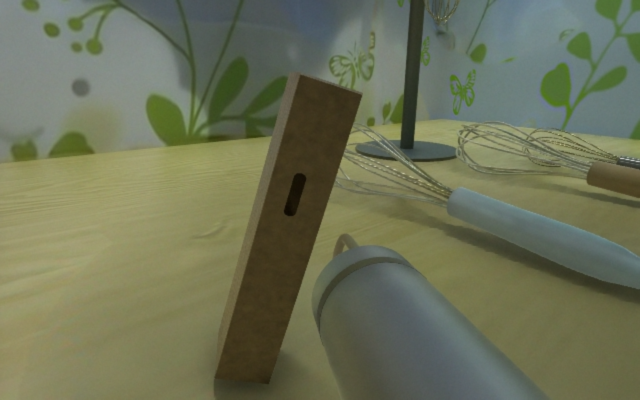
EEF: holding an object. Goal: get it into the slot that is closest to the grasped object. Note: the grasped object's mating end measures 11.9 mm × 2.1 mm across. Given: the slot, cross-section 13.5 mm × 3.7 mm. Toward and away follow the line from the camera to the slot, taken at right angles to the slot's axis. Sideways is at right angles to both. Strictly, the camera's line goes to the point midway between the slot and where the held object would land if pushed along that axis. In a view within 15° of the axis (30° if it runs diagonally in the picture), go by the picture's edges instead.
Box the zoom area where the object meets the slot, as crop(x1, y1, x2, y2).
crop(180, 120, 440, 380)
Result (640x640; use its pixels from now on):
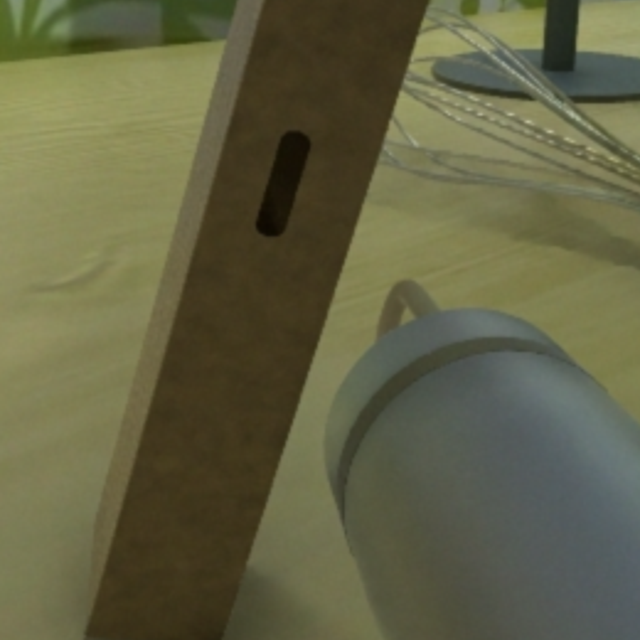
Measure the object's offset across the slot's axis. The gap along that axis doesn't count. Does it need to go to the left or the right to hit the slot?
left
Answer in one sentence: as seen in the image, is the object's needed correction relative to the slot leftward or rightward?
Its needed correction is leftward.
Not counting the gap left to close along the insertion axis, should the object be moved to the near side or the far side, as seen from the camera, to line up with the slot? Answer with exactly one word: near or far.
near
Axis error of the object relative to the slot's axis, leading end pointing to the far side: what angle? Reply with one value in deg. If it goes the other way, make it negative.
4
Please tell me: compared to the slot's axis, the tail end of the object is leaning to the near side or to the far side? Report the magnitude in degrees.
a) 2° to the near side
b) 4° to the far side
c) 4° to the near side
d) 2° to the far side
c
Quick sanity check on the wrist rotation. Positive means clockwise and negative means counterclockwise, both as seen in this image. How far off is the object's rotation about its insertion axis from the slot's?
-6°
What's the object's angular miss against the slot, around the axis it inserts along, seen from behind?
6 degrees counterclockwise
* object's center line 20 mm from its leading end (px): (447, 421)
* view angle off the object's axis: 25°
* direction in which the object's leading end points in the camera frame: [-0.18, -0.23, 0.96]
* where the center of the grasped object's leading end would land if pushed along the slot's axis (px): (329, 218)
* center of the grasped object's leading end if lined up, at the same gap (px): (325, 280)
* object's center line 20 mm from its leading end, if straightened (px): (449, 439)
